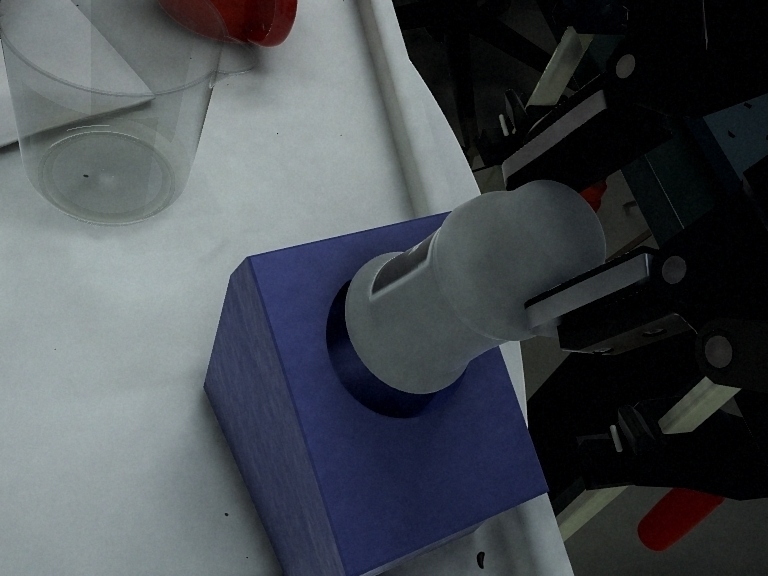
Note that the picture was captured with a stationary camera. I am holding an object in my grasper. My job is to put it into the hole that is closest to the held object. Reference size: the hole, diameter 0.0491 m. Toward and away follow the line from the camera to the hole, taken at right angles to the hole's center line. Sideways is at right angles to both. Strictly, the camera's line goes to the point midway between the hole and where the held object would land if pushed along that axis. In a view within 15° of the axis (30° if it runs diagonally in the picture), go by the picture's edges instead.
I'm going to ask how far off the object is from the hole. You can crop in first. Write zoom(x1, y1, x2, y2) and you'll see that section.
zoom(220, 90, 670, 540)
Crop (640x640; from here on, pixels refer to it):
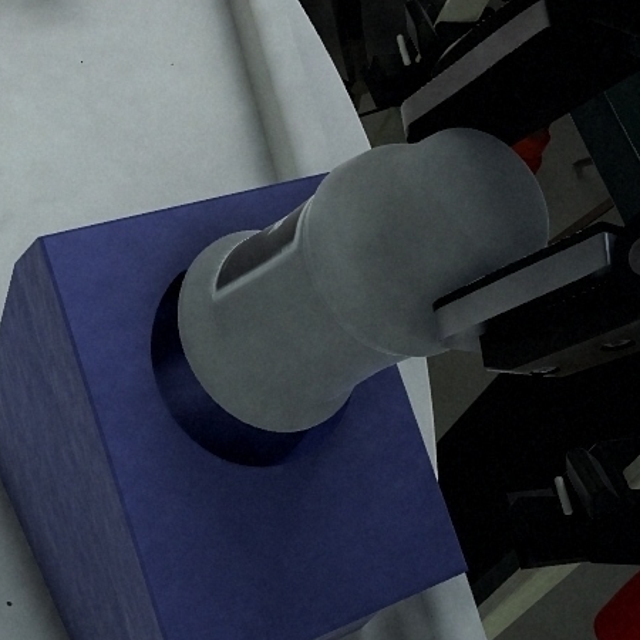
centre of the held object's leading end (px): [267, 331]
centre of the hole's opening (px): [256, 354]
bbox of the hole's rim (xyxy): [150, 246, 354, 467]
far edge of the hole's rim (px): [342, 313]
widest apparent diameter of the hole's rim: 224 px
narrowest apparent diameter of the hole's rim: 198 px
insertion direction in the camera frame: [-0.40, 0.25, 0.88]
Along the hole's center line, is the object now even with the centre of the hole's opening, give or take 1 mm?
no
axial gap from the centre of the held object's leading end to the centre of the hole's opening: 10 mm
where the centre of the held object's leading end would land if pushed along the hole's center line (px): [249, 340]
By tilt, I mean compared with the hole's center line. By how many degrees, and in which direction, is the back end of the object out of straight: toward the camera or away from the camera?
9.0°, away from the camera
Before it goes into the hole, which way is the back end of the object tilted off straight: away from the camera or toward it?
The back end is tilted 9.0° away from the camera.
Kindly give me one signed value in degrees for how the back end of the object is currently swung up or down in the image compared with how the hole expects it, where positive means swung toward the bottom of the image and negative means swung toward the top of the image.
-2.9°
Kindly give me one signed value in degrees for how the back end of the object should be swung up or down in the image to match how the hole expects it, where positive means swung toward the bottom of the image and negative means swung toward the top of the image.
+2.9°
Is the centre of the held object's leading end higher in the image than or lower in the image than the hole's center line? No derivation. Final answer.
higher
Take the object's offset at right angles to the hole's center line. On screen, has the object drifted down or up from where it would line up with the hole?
Up
